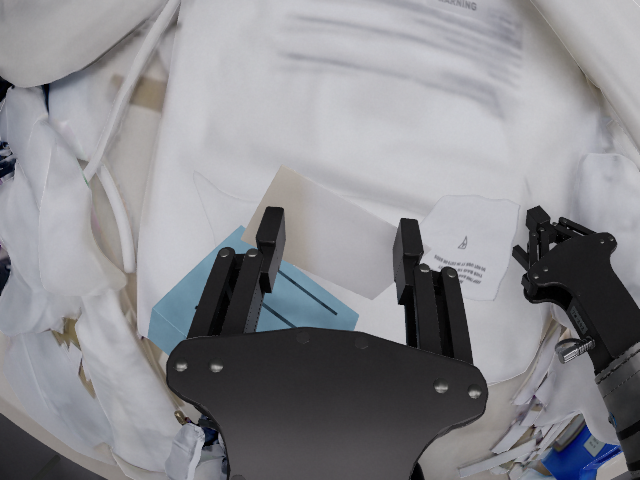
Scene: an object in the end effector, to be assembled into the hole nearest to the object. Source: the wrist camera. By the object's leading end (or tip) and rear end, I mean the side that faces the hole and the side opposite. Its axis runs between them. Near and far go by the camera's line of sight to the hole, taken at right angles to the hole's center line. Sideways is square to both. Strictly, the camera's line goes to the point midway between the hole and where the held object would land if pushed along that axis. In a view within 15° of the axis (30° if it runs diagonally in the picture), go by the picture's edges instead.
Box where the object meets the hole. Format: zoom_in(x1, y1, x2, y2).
zoom_in(170, 190, 460, 480)
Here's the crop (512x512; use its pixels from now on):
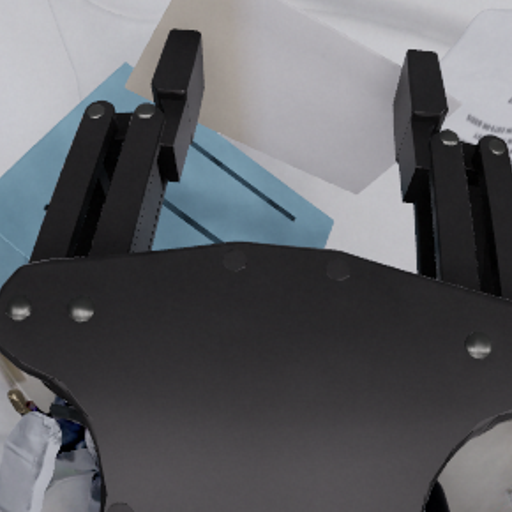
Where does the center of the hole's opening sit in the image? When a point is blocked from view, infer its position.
(183, 216)
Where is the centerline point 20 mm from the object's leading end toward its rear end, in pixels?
(286, 101)
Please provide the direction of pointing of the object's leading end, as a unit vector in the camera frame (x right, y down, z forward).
[-0.50, 0.61, 0.61]
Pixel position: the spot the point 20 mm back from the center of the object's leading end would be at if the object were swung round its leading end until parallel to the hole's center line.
(287, 101)
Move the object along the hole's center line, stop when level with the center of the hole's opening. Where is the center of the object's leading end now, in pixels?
(173, 228)
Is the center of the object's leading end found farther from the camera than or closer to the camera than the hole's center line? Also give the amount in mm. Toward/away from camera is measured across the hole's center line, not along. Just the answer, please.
6.7 mm closer
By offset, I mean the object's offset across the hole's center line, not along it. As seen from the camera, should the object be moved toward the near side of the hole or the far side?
far
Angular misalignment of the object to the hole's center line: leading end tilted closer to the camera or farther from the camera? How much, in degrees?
1 degree farther
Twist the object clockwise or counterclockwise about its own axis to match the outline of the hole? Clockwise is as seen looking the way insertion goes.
Clockwise
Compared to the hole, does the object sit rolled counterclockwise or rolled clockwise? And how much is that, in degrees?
17 degrees counterclockwise
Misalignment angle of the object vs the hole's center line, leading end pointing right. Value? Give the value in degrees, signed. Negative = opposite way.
0
